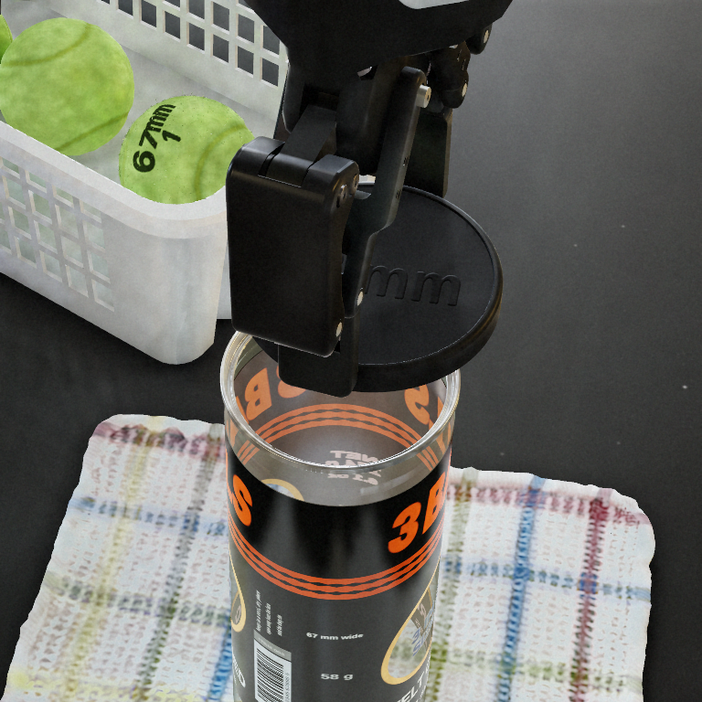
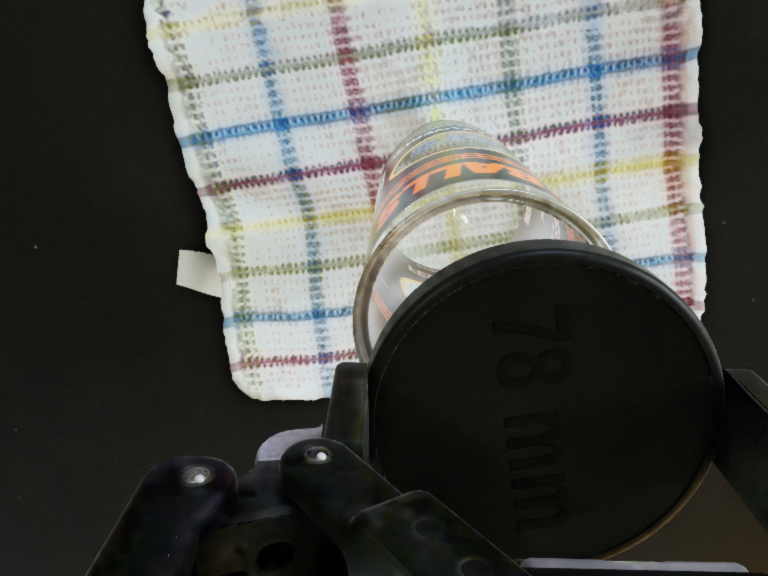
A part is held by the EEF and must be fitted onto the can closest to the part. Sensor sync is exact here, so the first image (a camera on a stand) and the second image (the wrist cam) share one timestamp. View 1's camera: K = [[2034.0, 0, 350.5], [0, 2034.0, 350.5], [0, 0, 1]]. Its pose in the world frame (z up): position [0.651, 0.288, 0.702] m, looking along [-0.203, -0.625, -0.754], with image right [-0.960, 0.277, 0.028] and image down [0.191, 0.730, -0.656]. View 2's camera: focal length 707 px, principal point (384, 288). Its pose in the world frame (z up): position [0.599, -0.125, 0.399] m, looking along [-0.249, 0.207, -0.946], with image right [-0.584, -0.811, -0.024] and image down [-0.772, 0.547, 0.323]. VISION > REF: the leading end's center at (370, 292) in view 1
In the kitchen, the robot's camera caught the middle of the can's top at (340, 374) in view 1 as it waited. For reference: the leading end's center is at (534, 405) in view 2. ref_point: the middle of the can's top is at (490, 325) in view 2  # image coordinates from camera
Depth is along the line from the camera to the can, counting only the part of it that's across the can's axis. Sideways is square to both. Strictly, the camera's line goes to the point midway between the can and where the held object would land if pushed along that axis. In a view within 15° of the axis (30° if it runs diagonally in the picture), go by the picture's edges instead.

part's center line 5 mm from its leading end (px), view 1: (370, 281)
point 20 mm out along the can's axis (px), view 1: (342, 331)
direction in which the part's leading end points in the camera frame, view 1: [-0.02, 0.66, 0.75]
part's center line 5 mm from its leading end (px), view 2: (538, 416)
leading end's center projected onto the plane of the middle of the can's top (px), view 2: (512, 347)
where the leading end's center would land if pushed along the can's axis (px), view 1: (366, 365)
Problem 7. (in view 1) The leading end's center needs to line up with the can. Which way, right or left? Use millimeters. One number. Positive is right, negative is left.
-7.9
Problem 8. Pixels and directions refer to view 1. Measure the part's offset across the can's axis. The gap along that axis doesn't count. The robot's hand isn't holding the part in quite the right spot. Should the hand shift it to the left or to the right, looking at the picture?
It should shift it to the left.
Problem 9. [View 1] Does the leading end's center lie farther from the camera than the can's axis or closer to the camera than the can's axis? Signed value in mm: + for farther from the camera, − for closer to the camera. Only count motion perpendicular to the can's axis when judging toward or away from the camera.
4.3
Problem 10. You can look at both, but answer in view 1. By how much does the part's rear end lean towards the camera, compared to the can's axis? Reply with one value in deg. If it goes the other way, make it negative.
0
